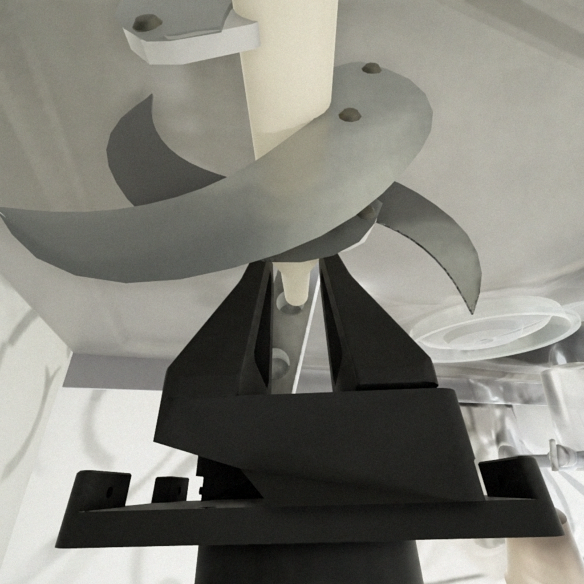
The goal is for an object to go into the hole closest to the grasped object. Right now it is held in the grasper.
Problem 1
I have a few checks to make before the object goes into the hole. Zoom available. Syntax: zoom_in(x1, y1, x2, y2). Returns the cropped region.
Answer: zoom_in(240, 230, 340, 330)
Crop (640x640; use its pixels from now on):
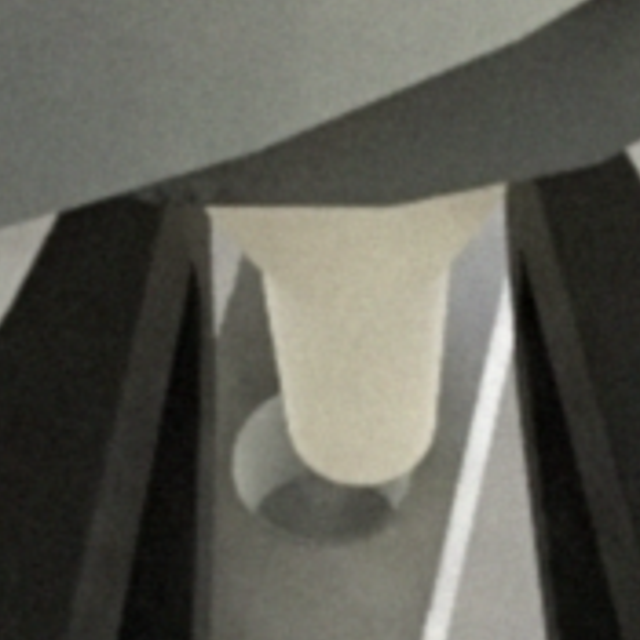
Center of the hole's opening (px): x=322, y=462
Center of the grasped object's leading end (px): x=361, y=422
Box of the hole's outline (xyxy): [233, 384, 411, 543]
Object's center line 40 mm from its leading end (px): x=349, y=110
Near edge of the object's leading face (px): x=362, y=485
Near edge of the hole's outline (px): x=322, y=544
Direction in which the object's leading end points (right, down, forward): [0.03, 0.53, 0.85]
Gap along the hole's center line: 3 mm
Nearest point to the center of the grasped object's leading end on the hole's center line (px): x=321, y=446
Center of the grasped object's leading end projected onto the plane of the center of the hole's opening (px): x=361, y=439
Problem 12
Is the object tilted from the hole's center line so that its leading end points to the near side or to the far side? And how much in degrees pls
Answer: Near side, 4°
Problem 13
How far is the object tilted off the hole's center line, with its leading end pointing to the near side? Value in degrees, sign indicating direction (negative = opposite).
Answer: 4
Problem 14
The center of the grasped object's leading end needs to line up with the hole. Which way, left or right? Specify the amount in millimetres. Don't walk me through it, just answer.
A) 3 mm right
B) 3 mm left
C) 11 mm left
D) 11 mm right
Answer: B
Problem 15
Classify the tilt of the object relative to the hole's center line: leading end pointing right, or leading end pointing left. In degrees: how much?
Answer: Right, 1°
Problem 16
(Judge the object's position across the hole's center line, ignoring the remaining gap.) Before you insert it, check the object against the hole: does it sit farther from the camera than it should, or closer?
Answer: Farther
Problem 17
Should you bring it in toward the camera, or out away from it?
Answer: In toward the camera
